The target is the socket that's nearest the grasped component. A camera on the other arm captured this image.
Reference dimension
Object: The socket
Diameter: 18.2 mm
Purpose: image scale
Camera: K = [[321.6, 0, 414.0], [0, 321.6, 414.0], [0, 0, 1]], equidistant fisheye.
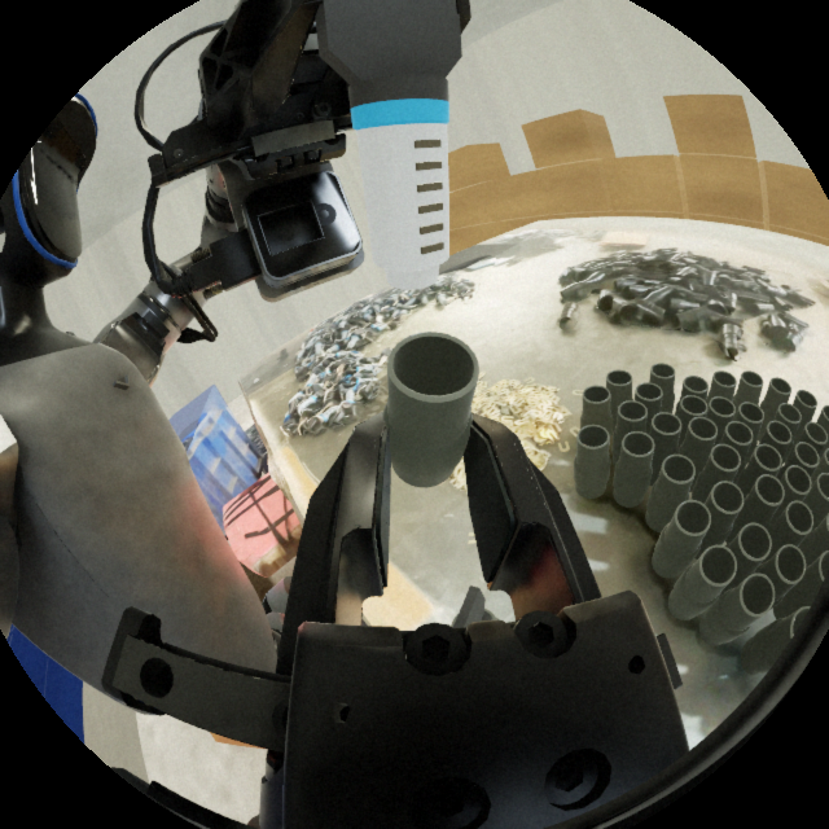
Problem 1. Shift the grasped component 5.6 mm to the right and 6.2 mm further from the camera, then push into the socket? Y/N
No. That move goes the wrong way. Tilt the grasped component's rear end 5.4° to the right and 6.9° nearer to the camera, pivoting on its leading end. Shift the grasped component 5.6 mm to the right and 6.2 mm nearer to the camera. Then push it straight in.
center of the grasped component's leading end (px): (412, 278)
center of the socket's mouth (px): (433, 361)
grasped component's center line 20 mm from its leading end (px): (405, 179)
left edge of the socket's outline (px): (392, 358)
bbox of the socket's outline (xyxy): [392, 333, 474, 394]
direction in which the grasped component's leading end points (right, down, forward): [0.06, 0.65, 0.76]
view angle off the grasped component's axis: 64.6°
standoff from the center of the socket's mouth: 17.6 mm
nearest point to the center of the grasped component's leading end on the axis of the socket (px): (440, 298)
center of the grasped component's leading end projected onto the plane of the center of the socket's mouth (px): (410, 341)
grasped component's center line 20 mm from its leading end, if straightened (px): (415, 182)
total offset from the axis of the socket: 8.3 mm
